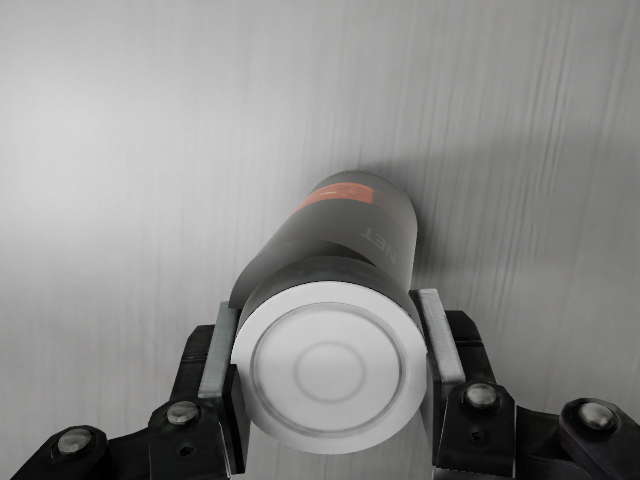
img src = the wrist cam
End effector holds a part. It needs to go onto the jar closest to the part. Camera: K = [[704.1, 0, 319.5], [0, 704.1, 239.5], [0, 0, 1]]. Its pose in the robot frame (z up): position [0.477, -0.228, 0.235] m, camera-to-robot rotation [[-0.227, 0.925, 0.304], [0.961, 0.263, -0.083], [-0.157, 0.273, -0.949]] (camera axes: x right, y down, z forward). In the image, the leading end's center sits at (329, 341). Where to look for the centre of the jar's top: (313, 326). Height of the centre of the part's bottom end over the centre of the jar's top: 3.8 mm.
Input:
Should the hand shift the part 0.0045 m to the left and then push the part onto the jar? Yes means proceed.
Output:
No. Tilt the part's back end 10 degrees to the left and 3 degrees toward the viewer, pivoting on its leading end. Then make that move, and slide it straight on.

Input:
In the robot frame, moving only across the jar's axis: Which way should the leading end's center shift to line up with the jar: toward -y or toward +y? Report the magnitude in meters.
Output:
-y, 0.0044 m

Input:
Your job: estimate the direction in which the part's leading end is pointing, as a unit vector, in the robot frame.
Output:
[-0.07, -0.16, -0.98]

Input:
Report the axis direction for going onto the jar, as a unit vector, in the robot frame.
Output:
[0.00, 0.00, -1.00]

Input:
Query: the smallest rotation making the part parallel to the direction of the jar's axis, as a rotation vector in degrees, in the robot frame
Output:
[9, -4, 0]

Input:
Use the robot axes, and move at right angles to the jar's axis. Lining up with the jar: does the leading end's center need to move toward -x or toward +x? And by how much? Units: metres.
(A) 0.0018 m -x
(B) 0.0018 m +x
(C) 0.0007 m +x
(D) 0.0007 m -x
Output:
D
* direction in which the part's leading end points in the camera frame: [0.01, -0.38, 0.93]
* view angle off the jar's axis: 25 degrees
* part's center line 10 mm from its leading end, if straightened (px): (322, 360)
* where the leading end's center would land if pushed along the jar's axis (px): (332, 334)
